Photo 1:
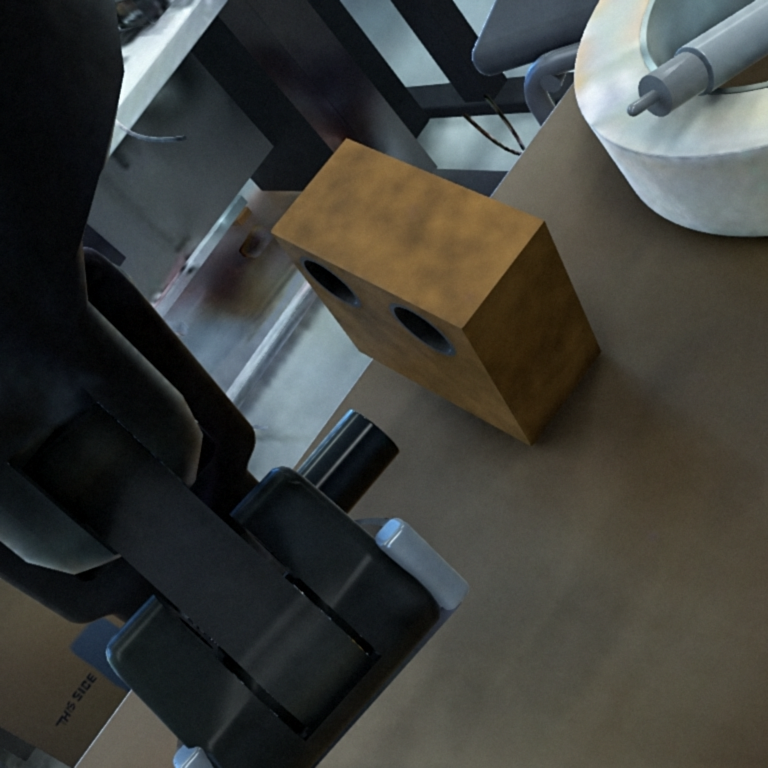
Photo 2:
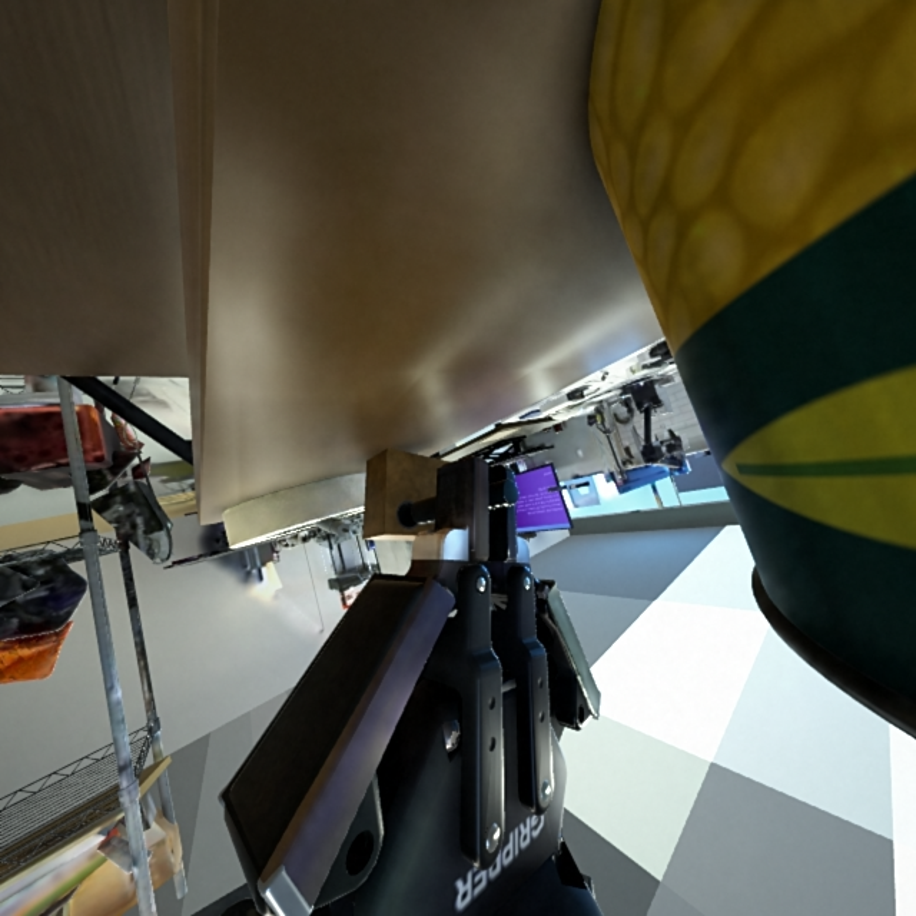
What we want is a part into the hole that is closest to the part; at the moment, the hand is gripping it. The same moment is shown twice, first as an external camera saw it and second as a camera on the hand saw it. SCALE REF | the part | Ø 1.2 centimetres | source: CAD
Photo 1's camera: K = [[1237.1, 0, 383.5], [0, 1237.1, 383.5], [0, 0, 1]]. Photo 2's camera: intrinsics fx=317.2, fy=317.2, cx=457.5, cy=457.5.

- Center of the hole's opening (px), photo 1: [422, 329]
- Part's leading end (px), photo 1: [375, 430]
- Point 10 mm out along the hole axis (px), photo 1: [390, 370]
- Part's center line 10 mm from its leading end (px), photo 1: [339, 472]
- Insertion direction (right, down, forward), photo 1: [0.60, -0.78, 0.20]
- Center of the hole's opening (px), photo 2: [409, 514]
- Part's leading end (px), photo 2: [420, 512]
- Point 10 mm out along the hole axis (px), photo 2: [419, 511]
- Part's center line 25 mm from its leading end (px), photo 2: [456, 504]
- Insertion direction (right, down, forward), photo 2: [-0.65, 0.27, 0.71]
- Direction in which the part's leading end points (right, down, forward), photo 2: [-0.69, 0.25, 0.68]
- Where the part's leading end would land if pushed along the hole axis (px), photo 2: [397, 518]
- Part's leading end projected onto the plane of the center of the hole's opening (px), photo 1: [446, 337]
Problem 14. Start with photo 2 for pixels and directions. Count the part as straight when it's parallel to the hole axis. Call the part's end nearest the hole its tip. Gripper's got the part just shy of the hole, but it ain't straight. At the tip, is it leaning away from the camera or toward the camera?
Toward
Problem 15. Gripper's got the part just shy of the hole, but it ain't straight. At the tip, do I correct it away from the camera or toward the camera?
Away
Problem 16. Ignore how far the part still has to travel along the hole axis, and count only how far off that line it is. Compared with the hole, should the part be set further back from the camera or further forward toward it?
Further back
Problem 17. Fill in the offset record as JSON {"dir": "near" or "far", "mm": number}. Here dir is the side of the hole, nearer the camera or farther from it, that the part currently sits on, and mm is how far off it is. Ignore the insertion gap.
{"dir": "near", "mm": 7.6}
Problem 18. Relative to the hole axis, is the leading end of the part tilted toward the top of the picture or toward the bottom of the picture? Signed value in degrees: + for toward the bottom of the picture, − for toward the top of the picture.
-1.6
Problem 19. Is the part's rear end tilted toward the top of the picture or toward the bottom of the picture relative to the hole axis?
Down
